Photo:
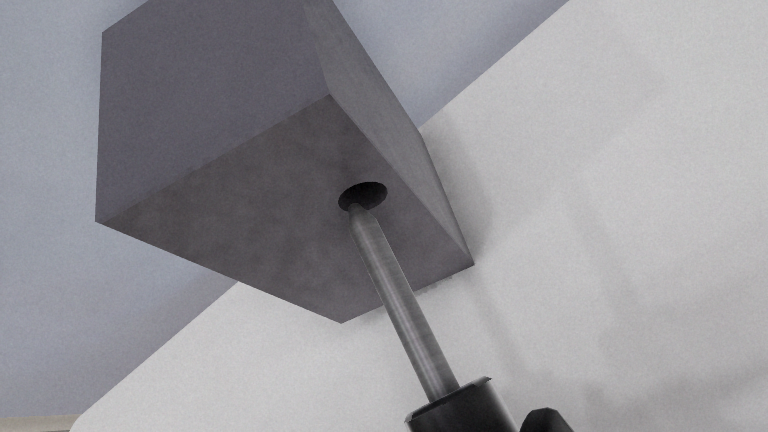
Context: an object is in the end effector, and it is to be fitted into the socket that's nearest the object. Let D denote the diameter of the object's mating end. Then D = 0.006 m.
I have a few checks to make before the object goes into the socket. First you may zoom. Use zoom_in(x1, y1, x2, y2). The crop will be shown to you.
zoom_in(240, 140, 480, 380)
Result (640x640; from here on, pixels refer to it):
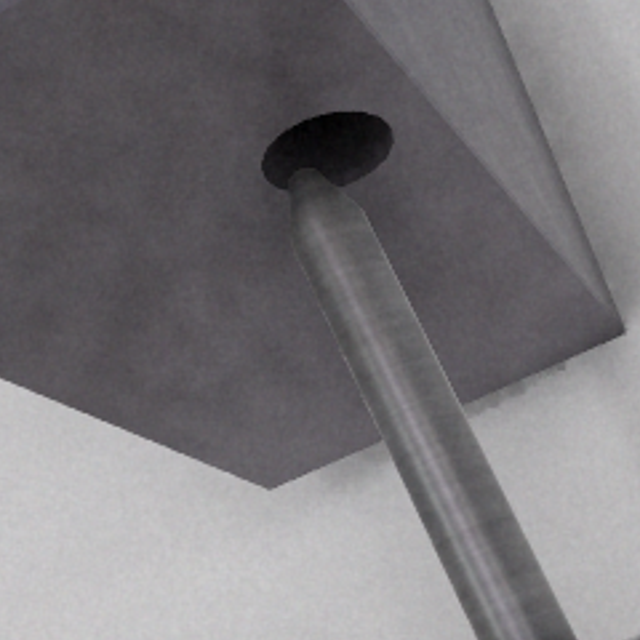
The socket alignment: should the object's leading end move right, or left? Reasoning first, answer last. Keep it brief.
Leading end at [300, 172], socket at [328, 153]
Gap along the axis ≈ 0.8 mm
Pushed straight in, it lands at [298, 164]
Its miss has a component of 31.8 px left
Scale that way ≈ 13.16 px/mm
Offset = 31.8 / 13.16 = 2.4 mm
Answer: Right
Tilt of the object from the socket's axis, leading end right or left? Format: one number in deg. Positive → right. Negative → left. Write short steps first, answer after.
Leading end at [300, 172]
30 mm back along its center line: [478, 539]
If it were straight, that would be at [410, 550]
The difference has a component of 69.5 px right
At about 15.13 px/mm, that's 69.5 / 15.13 = 4.6 mm
Its rear end leans asin(4.6 / 30) = 9° that way, so its leading end points left
Answer: -9
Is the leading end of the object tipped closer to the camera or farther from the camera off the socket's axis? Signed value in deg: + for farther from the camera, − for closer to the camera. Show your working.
If it were straight, the object would be seen about 57° from end-on
It's seen about 67° from end-on
Its rear end leans 67 - 57 = 10° farther from the camera, so its leading end points closer to the camera
Answer: -10
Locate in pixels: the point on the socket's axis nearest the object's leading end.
[330, 161]
